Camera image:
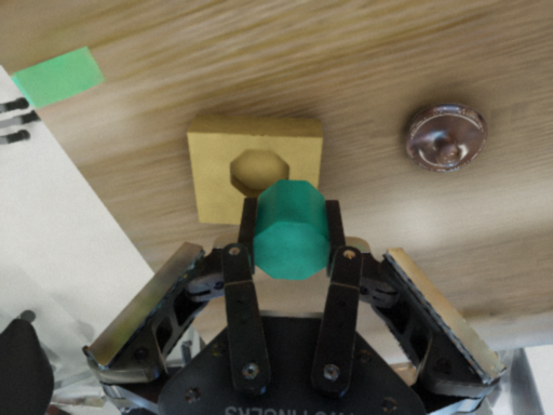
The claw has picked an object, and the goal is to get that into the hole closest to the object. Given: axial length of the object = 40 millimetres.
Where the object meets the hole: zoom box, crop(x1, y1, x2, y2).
crop(200, 70, 390, 260)
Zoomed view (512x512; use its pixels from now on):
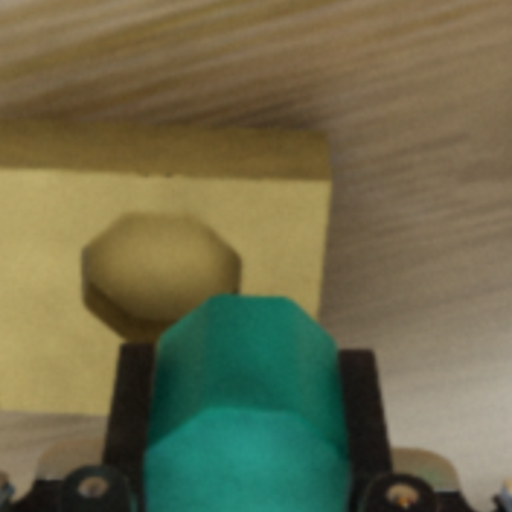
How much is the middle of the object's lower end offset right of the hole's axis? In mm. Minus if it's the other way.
21.4
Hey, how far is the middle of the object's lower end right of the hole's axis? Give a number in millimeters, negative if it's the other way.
21.4
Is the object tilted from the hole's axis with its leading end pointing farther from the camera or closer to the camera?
farther
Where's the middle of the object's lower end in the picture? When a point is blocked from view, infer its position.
(246, 369)
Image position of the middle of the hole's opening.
(160, 282)
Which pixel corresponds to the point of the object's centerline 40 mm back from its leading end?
(244, 492)
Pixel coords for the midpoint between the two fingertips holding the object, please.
(247, 379)
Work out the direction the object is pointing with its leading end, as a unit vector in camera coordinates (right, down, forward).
[0.04, -0.56, 0.83]
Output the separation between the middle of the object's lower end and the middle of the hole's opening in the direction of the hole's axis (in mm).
33.8 mm
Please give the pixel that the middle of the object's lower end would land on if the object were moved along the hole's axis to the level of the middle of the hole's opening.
(249, 285)
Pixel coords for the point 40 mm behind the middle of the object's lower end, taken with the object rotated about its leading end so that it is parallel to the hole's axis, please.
(241, 500)
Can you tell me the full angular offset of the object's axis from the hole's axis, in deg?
3°
